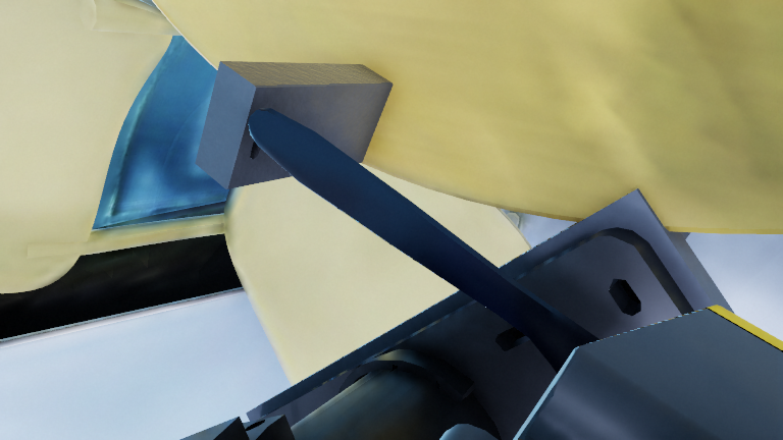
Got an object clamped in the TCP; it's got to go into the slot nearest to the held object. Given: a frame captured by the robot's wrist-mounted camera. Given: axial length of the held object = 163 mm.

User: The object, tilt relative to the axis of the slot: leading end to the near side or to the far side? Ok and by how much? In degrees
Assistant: 0 degrees
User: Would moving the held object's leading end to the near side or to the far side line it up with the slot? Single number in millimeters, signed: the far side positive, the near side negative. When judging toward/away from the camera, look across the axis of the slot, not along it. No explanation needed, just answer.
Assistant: +10.0
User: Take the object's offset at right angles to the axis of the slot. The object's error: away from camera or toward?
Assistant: Toward the camera.
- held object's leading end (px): (252, 118)
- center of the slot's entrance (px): (258, 139)
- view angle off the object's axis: 51 degrees
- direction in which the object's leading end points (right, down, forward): [-0.74, -0.55, 0.38]
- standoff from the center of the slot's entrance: 2.3 mm
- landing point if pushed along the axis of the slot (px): (247, 114)
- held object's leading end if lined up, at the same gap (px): (264, 143)
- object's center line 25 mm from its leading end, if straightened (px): (320, 169)
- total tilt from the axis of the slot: 0 degrees
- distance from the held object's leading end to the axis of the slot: 10.5 mm
